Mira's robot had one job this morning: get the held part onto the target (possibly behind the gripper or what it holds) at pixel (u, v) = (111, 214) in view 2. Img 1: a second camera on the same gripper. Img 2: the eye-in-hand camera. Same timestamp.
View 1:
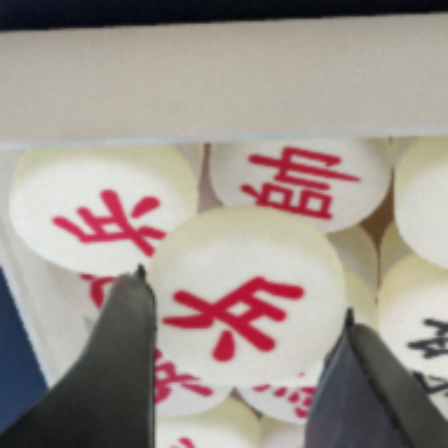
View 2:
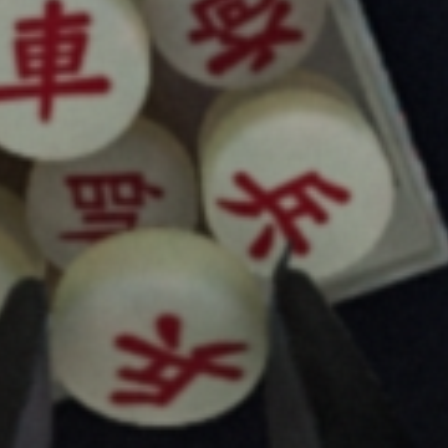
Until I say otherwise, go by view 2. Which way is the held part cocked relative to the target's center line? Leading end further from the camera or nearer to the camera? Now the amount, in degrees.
Nearer, 12°
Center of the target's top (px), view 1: [299, 184]
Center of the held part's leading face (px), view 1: [244, 274]
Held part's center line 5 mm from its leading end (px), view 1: [245, 299]
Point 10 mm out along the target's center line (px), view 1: [296, 238]
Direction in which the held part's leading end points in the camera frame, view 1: [-0.01, -0.58, 0.81]
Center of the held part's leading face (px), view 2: [158, 297]
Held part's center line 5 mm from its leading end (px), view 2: [158, 331]
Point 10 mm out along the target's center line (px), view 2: [107, 255]
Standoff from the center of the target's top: 18.4 mm
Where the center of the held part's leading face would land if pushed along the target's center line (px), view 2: [158, 216]
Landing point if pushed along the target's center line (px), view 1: [252, 171]
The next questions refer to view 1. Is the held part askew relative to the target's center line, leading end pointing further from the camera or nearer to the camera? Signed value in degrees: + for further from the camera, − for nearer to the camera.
11
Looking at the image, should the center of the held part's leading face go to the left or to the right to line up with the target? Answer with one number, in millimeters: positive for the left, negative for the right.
-6.8
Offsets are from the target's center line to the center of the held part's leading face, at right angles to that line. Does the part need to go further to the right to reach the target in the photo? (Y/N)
Y
